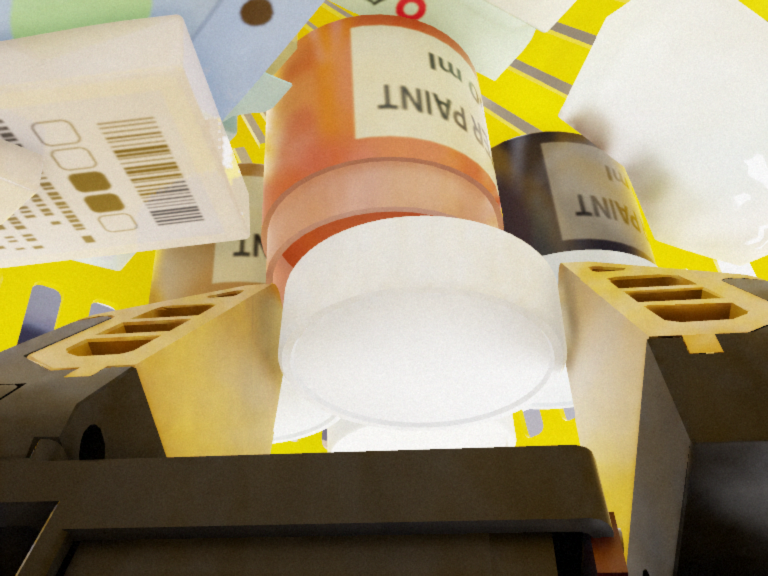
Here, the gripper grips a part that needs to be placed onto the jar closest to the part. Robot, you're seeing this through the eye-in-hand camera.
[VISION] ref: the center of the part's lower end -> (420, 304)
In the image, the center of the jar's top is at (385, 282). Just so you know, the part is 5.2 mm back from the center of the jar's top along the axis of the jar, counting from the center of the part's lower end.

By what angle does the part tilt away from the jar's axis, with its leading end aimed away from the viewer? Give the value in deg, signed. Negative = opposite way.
+3
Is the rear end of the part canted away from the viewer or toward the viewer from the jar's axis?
toward
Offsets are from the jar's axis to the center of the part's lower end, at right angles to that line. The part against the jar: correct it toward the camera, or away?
toward the camera
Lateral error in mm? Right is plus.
6.6 mm
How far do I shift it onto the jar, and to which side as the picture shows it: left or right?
6.6 mm to the left
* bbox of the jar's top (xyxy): [266, 207, 503, 341]
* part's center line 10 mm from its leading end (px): (421, 346)
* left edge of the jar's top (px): (266, 292)
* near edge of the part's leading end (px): (416, 214)
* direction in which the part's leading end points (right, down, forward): [0.02, -0.81, 0.59]
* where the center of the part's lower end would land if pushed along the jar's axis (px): (418, 283)
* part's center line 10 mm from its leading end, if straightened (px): (424, 348)
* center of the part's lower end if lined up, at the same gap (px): (387, 304)
